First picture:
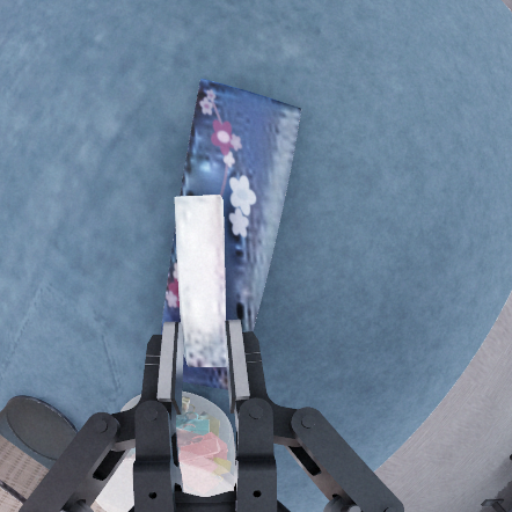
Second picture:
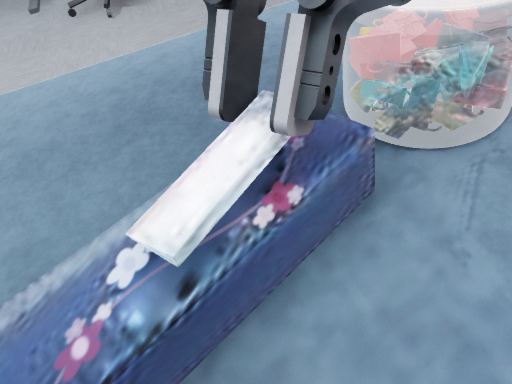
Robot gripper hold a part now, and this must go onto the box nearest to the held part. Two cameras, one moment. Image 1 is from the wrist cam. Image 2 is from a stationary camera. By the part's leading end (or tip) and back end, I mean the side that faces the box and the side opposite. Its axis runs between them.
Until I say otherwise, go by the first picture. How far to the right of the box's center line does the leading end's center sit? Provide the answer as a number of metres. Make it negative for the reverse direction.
-0.0086
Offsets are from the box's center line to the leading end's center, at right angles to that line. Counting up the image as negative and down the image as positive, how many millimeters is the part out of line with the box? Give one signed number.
+14.6 mm
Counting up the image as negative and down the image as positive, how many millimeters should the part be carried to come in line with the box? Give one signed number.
-14.6 mm
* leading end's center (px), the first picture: [201, 283]
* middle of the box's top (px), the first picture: [220, 246]
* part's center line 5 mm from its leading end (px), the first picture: [201, 286]
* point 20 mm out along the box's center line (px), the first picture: [220, 253]
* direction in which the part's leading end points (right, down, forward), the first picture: [-0.02, -0.06, 1.00]
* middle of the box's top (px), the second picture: [198, 223]
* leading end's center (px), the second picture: [230, 173]
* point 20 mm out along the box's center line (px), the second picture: [183, 185]
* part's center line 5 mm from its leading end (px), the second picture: [227, 162]
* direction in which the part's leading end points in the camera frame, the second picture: [0.18, 0.69, 0.70]
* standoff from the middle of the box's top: 0.0163 m
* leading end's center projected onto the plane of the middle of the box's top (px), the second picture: [239, 204]
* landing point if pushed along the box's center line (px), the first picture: [203, 274]
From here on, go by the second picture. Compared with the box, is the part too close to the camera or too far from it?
Too far
